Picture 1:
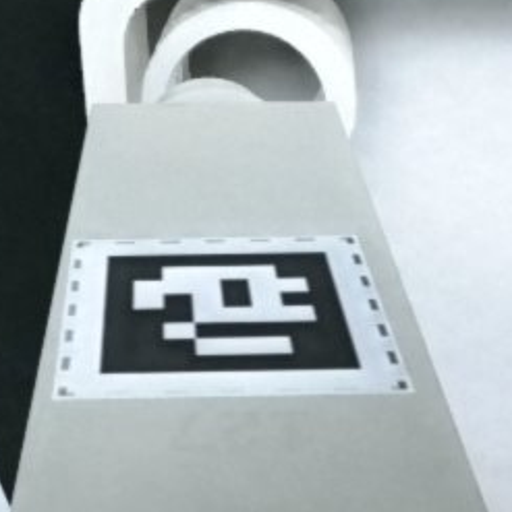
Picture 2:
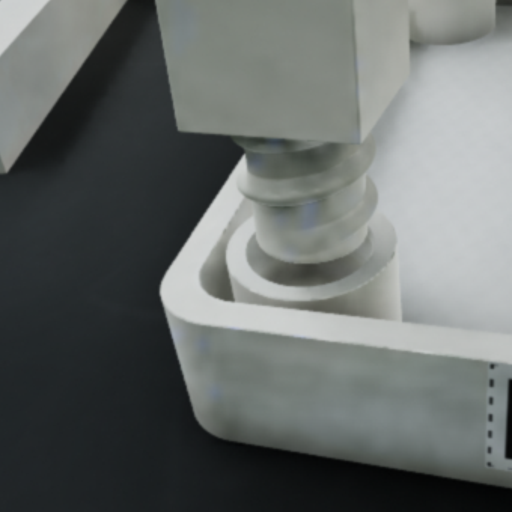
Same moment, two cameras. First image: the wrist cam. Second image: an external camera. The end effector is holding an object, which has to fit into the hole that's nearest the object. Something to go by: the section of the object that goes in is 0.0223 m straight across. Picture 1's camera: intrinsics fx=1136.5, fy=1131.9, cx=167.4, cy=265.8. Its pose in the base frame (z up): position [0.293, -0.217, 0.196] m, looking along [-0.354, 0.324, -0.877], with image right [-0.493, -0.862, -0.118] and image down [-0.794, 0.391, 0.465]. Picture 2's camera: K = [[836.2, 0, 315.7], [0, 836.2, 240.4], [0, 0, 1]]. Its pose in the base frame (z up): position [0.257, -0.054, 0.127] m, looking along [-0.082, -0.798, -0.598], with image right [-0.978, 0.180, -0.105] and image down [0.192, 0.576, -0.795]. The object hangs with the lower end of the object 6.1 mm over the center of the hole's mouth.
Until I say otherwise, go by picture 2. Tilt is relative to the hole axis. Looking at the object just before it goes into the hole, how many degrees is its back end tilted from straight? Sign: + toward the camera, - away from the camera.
-6°

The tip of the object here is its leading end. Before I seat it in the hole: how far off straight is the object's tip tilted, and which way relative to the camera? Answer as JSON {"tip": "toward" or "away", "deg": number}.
{"tip": "toward", "deg": 6}

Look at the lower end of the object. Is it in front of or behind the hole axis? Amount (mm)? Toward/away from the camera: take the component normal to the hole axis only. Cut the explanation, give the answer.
5.8 mm in front

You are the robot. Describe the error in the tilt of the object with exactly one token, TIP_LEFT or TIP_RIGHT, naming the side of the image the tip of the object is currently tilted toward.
TIP_LEFT

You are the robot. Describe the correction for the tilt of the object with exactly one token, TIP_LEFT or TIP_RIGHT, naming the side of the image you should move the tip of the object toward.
TIP_RIGHT
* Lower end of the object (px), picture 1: [207, 140]
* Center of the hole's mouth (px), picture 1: [244, 108]
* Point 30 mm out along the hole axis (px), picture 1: [230, 187]
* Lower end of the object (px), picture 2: [312, 236]
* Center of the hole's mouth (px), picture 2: [309, 244]
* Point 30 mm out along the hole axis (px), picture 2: [289, 104]
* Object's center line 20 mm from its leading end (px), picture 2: [303, 134]
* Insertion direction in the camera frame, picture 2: [0.11, 0.79, 0.60]
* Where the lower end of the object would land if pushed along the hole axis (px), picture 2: [316, 262]
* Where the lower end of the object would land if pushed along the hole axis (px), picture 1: [211, 125]
